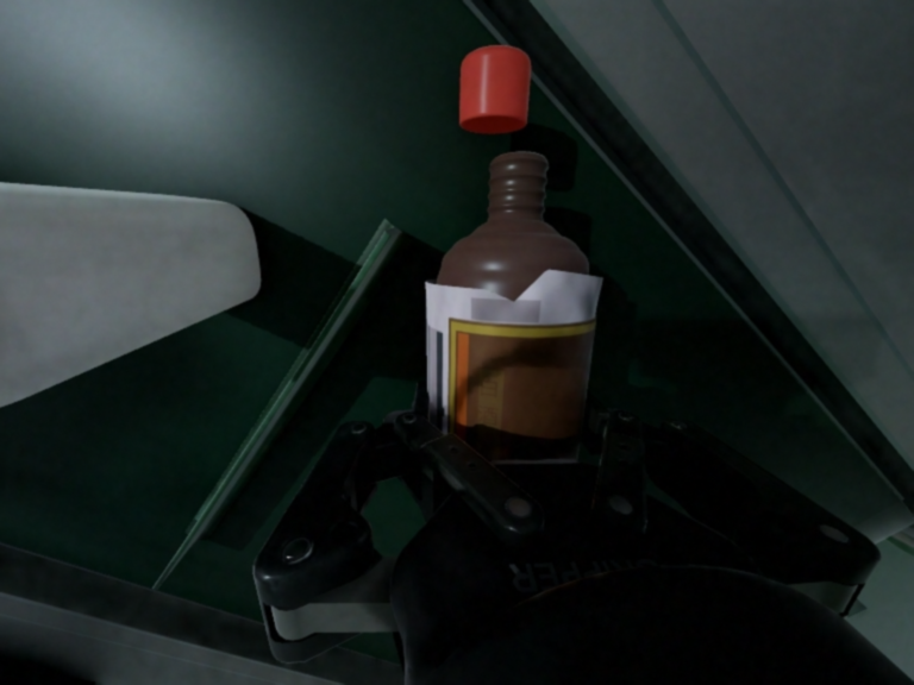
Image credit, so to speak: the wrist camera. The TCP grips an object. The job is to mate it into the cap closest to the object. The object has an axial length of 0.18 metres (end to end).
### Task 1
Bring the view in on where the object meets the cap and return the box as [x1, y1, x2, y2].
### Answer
[330, 30, 710, 410]
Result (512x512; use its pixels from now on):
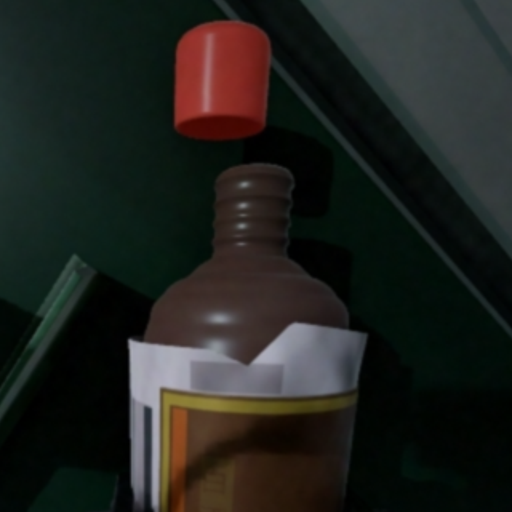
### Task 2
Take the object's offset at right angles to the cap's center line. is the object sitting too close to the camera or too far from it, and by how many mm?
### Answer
too close to the camera, 4.2 mm
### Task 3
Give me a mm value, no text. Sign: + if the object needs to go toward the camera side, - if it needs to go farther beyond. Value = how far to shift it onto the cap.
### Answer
-4.2
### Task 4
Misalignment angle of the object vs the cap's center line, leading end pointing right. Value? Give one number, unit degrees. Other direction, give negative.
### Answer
-1
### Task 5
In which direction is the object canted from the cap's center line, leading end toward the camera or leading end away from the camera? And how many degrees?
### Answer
9° away
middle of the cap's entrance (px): (219, 128)
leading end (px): (254, 176)
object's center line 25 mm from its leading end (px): (248, 263)
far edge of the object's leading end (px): (251, 188)
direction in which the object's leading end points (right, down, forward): [0.02, -0.97, -0.24]
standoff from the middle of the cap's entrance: 13.4 mm
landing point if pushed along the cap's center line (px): (258, 123)
